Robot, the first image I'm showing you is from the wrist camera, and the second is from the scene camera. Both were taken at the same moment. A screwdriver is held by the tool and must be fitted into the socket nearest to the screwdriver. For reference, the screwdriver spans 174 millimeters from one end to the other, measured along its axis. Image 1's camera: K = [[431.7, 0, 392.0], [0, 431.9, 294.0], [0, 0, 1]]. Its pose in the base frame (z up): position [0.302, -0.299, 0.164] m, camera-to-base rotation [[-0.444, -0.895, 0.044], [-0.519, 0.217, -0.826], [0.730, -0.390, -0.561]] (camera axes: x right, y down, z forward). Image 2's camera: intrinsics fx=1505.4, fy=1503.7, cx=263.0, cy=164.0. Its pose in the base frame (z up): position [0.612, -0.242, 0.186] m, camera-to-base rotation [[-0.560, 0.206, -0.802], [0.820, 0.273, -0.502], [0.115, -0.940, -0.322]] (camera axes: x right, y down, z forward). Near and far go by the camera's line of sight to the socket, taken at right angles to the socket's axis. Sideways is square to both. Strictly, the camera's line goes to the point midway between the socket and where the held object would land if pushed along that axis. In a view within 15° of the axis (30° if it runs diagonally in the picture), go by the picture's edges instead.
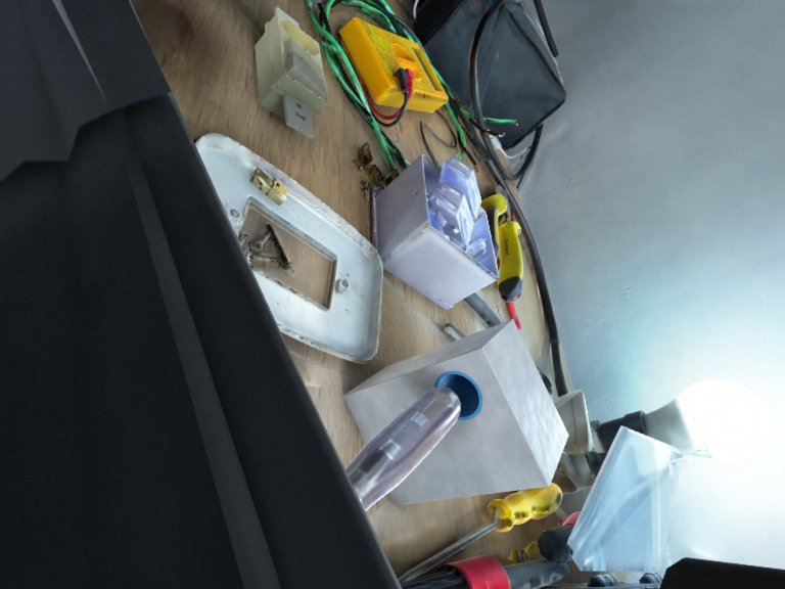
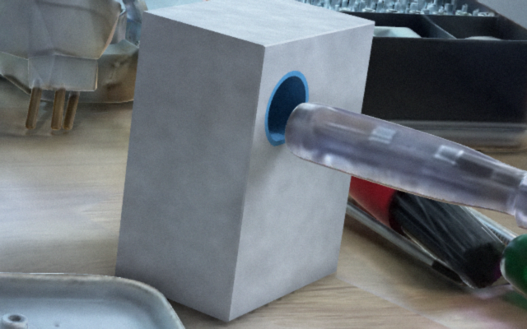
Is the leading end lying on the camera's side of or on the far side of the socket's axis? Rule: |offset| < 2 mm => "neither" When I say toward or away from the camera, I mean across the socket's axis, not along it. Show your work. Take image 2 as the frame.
Image 2: leading end at [295, 126], socket at [287, 109]
Image 1: leading end at [446, 401], socket at [457, 395]
Let g be the gap along the axis, d the offset away from image 2's camera, and s the offset downward in image 2
s ≈ 4.0 mm
In image 2 it looks 3.7 mm out along the axis: 0.87 g + 0.5 d = 3.7
In image 1 it looks -1.8 mm across the axis (right is positive): 0.73 d - 0.68 s = -1.8
Solving: g = 3.5 mm, d = 1.3 mm
=> neither
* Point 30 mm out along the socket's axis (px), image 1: [425, 429]
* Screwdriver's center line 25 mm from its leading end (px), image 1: [418, 428]
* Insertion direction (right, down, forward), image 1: [0.52, -0.22, 0.83]
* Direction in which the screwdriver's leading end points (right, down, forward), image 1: [0.52, -0.20, 0.83]
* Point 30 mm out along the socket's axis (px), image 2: [377, 136]
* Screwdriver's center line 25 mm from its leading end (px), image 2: [369, 149]
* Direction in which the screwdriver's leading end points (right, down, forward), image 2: [-0.81, -0.26, 0.52]
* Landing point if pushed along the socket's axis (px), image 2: [285, 123]
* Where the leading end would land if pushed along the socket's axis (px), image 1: [449, 398]

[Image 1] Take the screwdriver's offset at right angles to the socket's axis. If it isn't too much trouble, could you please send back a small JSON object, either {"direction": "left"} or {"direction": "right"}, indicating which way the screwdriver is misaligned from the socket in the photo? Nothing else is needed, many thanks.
{"direction": "left"}

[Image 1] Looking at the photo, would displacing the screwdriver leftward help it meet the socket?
No
